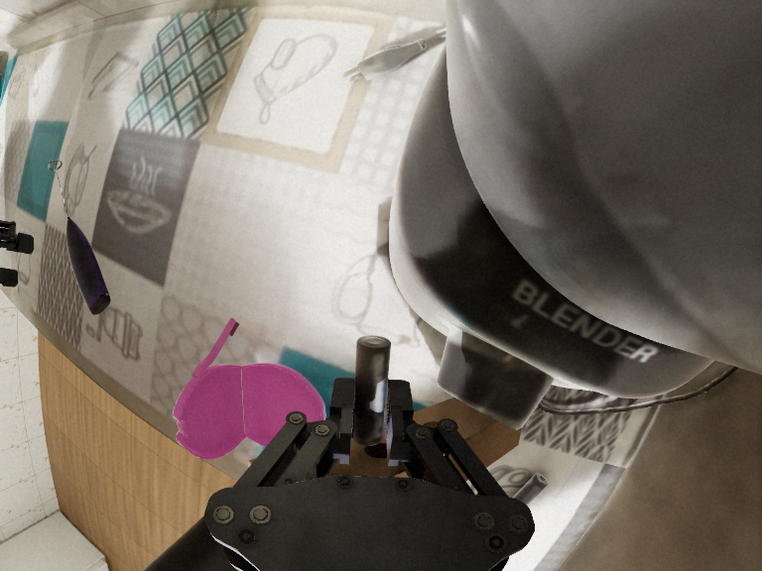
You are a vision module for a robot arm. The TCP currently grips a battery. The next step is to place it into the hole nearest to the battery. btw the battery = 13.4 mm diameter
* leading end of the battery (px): [367, 439]
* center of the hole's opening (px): [379, 450]
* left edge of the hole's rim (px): [364, 449]
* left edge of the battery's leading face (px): [352, 438]
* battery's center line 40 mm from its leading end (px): [372, 359]
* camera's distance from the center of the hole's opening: 17.4 cm
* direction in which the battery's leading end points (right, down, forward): [-0.07, 0.97, 0.24]
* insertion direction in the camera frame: [-0.06, 0.99, 0.08]
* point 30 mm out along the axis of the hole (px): [384, 390]
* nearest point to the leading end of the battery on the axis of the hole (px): [380, 437]
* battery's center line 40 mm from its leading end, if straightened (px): [371, 353]
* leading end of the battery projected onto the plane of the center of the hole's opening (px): [366, 451]
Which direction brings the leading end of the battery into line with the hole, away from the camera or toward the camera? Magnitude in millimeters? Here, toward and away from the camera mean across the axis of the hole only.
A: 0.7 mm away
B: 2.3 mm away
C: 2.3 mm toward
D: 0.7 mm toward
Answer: B
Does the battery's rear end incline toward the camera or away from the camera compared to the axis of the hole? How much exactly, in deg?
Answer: toward, 9 degrees
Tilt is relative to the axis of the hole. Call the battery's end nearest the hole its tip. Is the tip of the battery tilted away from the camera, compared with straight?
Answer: Yes
